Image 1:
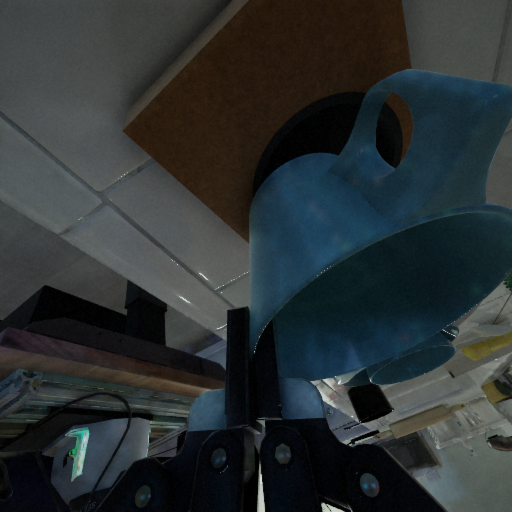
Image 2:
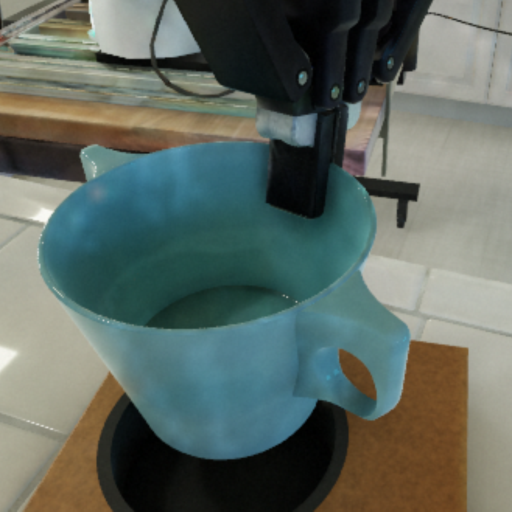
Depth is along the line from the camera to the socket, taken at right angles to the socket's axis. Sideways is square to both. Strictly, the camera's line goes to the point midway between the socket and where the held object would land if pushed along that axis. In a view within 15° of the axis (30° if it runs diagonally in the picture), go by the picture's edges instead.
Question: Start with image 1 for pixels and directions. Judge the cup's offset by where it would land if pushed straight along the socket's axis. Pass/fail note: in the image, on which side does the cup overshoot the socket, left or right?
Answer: Left

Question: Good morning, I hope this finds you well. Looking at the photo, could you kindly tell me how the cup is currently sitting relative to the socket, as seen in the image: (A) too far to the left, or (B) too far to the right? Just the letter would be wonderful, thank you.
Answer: A

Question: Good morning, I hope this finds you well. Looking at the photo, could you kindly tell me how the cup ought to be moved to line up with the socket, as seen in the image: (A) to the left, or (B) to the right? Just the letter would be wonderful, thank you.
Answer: B

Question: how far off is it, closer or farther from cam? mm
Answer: farther, 1.4 mm
